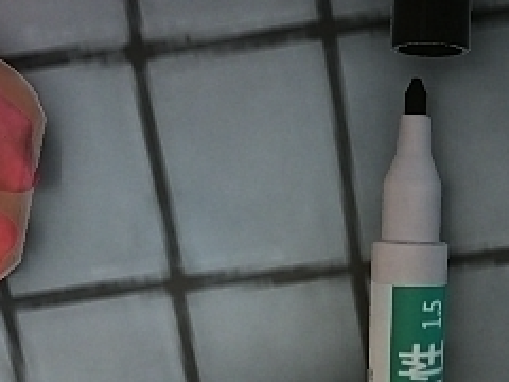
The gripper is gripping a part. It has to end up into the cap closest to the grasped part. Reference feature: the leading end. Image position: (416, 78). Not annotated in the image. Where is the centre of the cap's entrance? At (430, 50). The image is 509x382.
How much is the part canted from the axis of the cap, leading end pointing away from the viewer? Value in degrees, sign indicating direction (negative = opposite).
+1
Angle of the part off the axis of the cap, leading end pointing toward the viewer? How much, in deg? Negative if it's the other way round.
-1
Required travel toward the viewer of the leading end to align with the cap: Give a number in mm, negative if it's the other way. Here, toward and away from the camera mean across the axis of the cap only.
+2.3
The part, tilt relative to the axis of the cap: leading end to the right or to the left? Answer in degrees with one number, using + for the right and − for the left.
+1
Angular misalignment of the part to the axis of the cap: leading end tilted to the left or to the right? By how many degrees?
right, 1 degree
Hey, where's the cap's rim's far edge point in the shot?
(429, 56)
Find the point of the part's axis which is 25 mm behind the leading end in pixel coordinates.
(411, 209)
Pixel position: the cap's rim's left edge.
(398, 49)
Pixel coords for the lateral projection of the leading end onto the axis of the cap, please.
(429, 76)
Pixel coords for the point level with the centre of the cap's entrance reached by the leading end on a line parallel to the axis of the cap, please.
(417, 52)
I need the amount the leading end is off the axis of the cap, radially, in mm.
3.4 mm
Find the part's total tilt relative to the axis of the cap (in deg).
1 degree
